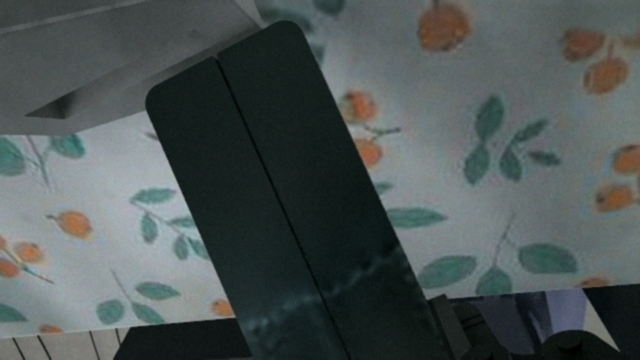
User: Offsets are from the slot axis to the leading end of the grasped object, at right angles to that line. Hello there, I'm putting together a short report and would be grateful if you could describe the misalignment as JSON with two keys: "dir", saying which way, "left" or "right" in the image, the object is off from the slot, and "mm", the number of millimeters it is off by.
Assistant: {"dir": "right", "mm": 34.0}

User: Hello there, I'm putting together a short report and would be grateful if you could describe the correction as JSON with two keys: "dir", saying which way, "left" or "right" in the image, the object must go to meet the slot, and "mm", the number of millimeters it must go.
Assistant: {"dir": "left", "mm": 34.0}

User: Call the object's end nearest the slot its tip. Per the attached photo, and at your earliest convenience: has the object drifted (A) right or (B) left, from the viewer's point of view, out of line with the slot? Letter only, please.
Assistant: A

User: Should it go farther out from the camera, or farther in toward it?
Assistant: Farther in toward the camera, 1.5 mm.

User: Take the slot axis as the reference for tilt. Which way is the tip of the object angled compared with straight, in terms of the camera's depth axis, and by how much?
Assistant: Away from the camera, 5°

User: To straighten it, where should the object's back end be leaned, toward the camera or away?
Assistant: It should be leaned away from the camera.
